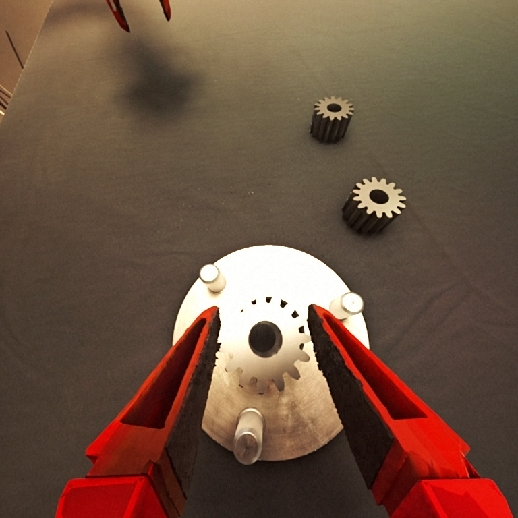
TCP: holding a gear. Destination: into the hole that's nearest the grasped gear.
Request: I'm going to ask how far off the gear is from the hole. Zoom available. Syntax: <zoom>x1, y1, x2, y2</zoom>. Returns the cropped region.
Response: <zoom>190, 270, 360, 440</zoom>
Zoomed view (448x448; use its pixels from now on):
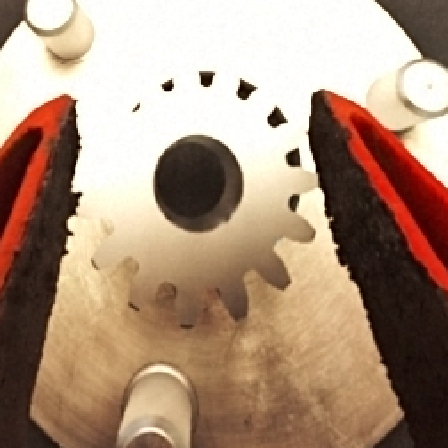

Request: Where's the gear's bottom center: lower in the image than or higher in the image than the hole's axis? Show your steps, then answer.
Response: Bottom at [190, 179], hole at [207, 164]
Gap along the axis ≈ 26.3 mm
Pushed straight in, it lands at [192, 179]
Its miss has a component of 15.5 px toward the bottom of the picture
Scale that way ≈ 4.01 px/mm
Offset = 15.5 / 4.01 = 3.9 mm
So: lower

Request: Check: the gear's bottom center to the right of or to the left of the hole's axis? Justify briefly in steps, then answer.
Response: Bottom at [190, 179], hole at [207, 164]
Gap along the axis ≈ 26.3 mm
Pushed straight in, it lands at [192, 179]
Its miss has a component of 15.0 px to the left
Scale that way ≈ 3.73 px/mm
Offset = 15.0 / 3.73 = 4.0 mm
So: left

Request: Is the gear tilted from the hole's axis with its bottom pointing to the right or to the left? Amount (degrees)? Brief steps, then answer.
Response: Bottom at [190, 179]
20 mm back along its center line: [196, 180]
If it were straight, that would be at [188, 178]
The difference has a component of 7.4 px to the right
At about 5.51 px/mm, that's 7.4 / 5.51 = 1.3 mm
Its tail end leans asin(1.3 / 20) = 4° that way, so its bottom points to the left
So: left, 4°

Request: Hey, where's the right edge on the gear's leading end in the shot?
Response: [287, 178]

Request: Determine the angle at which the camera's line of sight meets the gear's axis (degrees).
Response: 3°

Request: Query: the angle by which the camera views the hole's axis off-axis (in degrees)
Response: 2°

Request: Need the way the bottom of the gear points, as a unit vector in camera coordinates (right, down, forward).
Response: [-0.03, 0.37, 0.93]

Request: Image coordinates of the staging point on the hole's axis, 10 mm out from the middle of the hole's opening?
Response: [207, 162]

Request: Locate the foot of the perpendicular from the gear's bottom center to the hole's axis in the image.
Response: [208, 160]

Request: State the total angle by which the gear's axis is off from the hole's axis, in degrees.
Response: 4°
